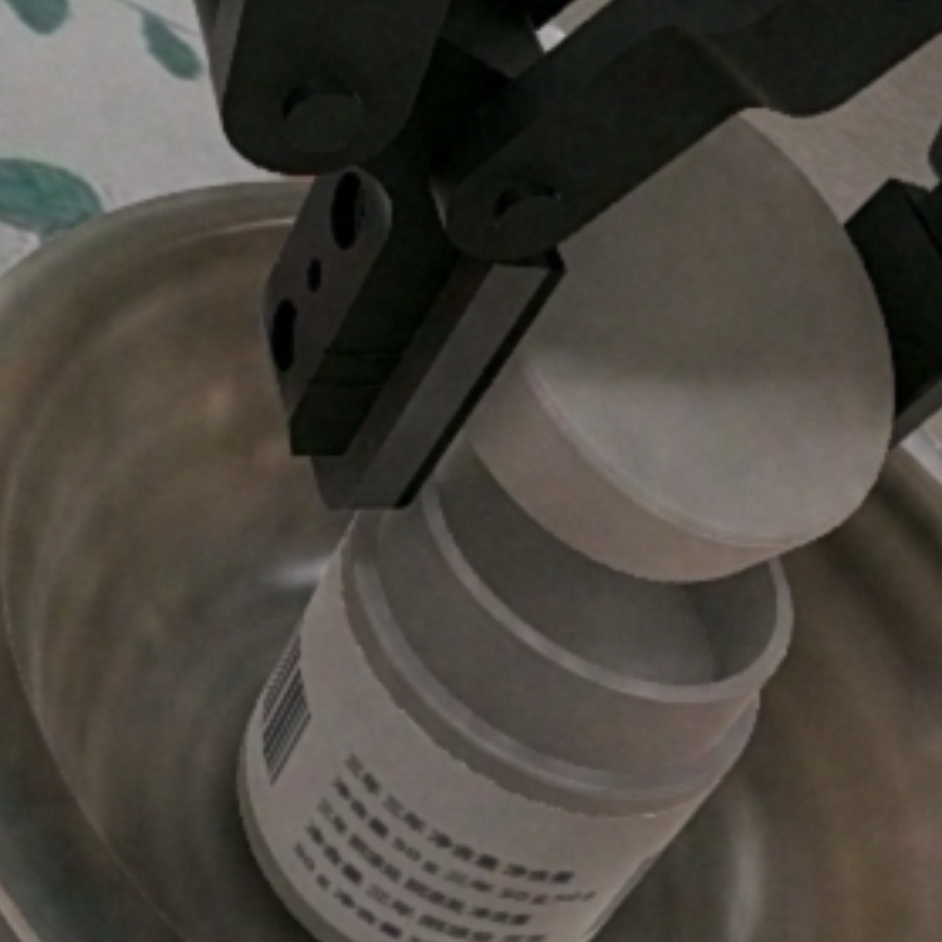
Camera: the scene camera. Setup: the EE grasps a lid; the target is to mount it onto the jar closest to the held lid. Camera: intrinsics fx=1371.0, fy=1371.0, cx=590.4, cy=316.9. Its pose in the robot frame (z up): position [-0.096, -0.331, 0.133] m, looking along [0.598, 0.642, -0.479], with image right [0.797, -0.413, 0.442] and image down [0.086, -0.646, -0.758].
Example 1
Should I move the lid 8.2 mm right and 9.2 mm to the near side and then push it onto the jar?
No. Swing the lid's rear end 18° left and 18° to the far side, pivoting on its lower end. Then make that move, and push it straight on.
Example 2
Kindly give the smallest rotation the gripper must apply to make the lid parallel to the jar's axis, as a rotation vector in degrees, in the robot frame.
[-25, 0, 0]
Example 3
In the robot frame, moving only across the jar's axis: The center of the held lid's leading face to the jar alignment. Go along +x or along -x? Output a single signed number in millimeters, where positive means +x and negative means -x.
-1.2
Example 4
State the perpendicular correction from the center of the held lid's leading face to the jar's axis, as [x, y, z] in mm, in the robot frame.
[-1.2, -12.3, 0.0]
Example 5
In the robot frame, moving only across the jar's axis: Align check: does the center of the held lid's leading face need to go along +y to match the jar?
no
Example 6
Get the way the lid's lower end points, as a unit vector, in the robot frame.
[0.00, 0.43, -0.90]
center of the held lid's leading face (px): (636, 342)
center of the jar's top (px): (612, 528)
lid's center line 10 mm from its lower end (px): (696, 302)
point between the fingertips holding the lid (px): (574, 427)
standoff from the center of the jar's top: 14.9 mm
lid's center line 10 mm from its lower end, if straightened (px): (681, 267)
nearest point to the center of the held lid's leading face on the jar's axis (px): (680, 424)
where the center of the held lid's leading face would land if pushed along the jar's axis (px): (573, 444)
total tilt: 25°
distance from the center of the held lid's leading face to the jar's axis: 12.3 mm
